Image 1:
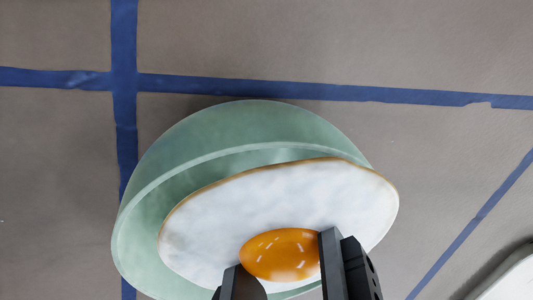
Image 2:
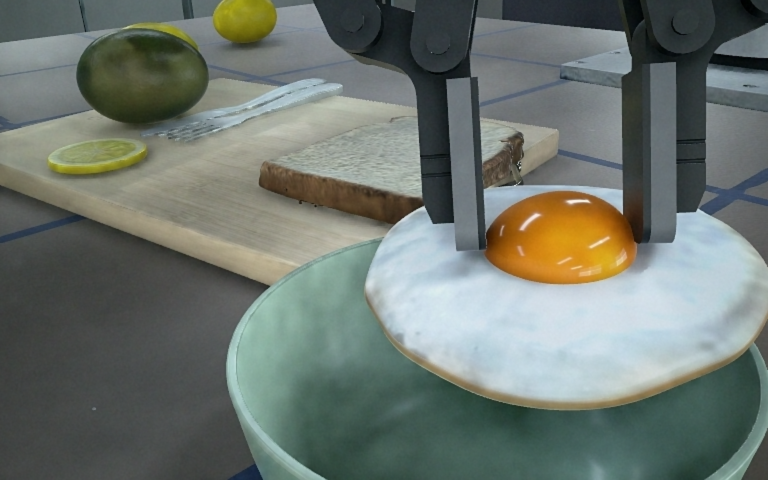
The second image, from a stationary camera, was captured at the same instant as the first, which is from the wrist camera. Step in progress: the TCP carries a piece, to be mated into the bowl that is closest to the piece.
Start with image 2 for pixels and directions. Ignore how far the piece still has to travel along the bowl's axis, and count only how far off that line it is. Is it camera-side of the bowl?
No.
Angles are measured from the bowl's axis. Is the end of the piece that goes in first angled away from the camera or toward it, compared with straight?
away
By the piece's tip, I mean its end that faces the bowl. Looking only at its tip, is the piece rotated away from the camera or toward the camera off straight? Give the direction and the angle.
Away from the camera, 4°
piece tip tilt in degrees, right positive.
3
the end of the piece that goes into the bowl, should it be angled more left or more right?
left
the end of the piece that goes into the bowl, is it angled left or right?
right
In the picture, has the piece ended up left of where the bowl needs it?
No
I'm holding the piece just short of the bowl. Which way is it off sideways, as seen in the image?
Right.
